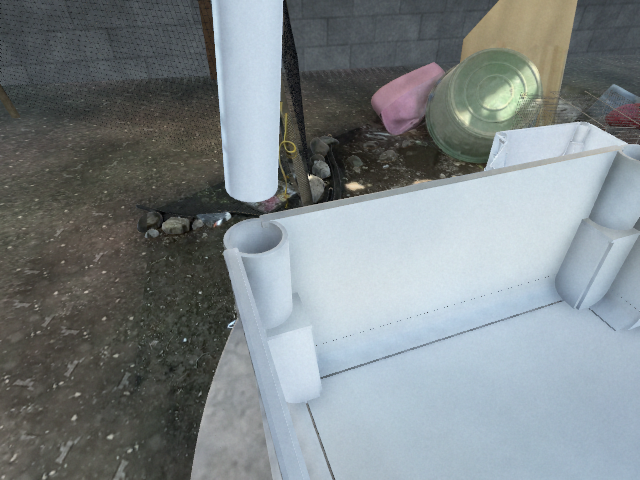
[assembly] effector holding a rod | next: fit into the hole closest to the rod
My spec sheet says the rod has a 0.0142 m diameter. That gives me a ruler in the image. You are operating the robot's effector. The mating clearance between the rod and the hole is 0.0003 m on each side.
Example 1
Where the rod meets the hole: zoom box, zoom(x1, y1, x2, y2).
zoom(60, 0, 430, 370)
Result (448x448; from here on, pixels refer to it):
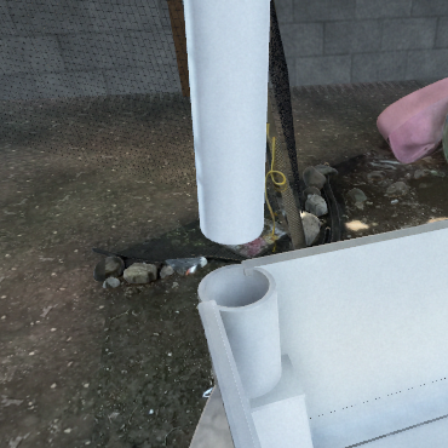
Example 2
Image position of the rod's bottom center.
(232, 227)
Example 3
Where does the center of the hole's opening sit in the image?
(237, 286)
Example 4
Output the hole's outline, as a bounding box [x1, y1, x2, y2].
[204, 267, 268, 306]
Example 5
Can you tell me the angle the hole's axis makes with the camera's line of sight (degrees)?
53 degrees
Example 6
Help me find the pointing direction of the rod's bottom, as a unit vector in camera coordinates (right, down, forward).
[-0.10, 0.75, 0.66]
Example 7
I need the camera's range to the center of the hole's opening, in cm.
11.5 cm
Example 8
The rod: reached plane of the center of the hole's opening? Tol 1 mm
no
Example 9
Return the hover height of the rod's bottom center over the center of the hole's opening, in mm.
12.1 mm
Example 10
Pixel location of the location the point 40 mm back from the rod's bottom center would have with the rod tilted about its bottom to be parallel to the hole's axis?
(208, 33)
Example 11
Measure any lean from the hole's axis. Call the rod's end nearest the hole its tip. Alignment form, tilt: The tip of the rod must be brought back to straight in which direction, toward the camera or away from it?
The tip must be brought back 4° toward the camera.
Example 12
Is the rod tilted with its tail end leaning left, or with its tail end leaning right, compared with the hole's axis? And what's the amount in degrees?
right, 5 degrees
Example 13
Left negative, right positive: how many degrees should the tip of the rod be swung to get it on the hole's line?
5°
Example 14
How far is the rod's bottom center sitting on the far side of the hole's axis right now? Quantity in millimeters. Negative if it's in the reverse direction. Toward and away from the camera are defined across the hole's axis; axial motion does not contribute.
6.5
